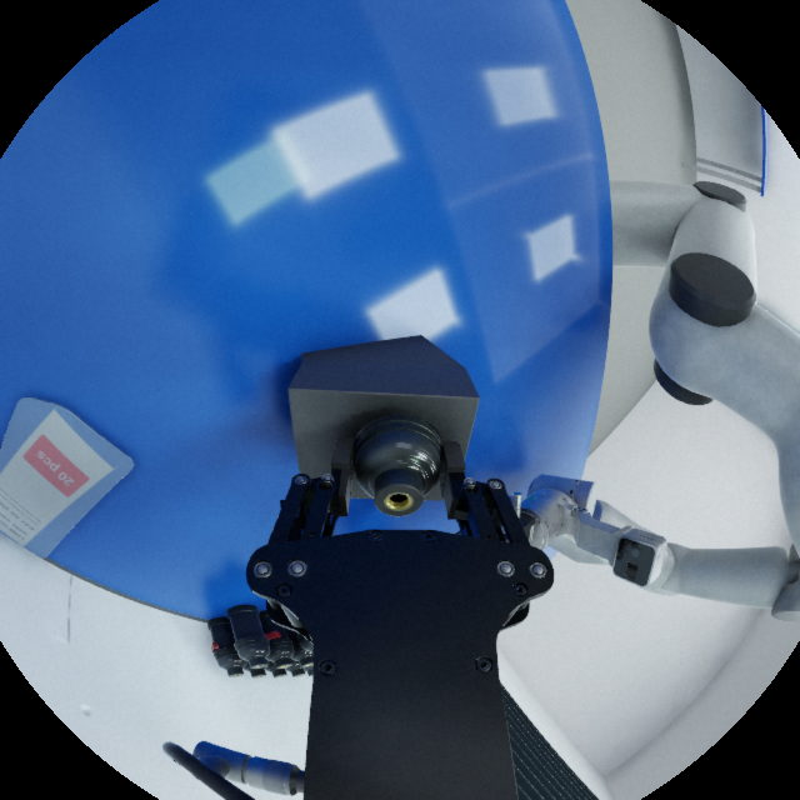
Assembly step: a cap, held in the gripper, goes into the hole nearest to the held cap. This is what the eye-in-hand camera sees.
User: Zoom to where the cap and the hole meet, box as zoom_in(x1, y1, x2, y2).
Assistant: zoom_in(290, 370, 460, 540)
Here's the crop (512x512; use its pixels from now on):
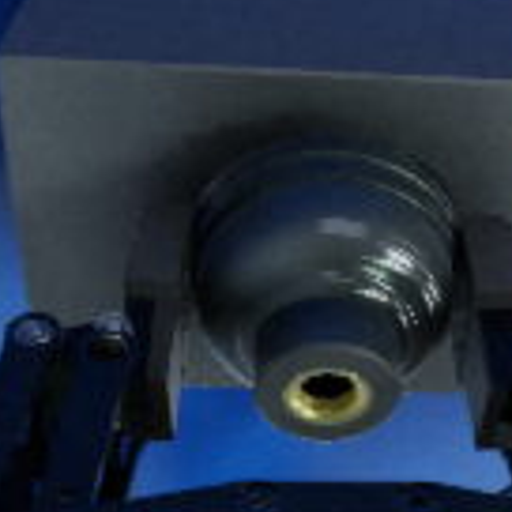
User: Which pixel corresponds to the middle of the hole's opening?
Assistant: [329, 249]
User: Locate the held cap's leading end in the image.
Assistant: [323, 244]
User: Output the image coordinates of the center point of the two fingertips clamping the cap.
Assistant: [322, 277]
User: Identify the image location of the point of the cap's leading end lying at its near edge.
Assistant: [318, 132]
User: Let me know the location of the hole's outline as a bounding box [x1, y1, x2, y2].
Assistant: [193, 137, 463, 343]
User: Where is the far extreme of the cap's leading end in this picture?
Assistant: [327, 339]
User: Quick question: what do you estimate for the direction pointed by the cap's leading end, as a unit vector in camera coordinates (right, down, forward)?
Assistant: [-0.02, -0.51, 0.86]
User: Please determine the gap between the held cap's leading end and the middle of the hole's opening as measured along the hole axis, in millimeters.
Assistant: 7
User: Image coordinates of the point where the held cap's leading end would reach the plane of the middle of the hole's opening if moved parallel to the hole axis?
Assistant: [322, 216]
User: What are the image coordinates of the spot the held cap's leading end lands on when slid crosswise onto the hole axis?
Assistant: [330, 278]
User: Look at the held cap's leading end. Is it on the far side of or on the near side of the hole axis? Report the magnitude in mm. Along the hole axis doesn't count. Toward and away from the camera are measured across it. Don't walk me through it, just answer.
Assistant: 7 mm to the near side
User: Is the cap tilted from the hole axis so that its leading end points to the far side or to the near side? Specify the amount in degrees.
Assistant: 0°
